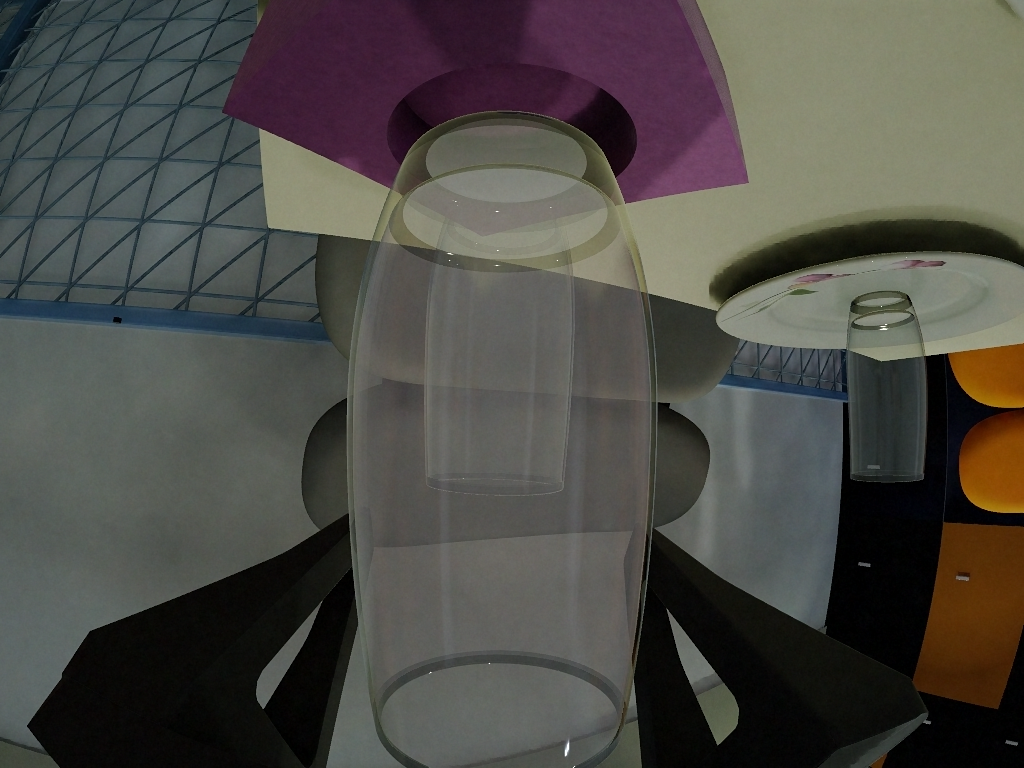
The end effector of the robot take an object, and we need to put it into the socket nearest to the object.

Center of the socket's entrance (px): (511, 147)
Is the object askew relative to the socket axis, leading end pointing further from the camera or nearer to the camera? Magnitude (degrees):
0°
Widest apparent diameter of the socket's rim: 250 px
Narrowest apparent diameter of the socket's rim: 139 px
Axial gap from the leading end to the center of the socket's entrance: 0.33 cm
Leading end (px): (506, 166)
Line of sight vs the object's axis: 58°
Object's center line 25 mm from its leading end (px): (504, 256)
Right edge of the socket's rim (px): (633, 157)
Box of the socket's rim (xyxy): [386, 63, 636, 203]
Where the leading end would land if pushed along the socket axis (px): (506, 155)
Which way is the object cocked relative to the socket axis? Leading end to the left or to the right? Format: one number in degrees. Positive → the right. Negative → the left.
-1
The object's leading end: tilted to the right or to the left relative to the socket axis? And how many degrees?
1° left
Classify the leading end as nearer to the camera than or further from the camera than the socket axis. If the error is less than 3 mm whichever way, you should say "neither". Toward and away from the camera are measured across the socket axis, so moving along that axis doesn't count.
Further
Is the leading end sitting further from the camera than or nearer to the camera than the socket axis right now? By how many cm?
0.39 cm further
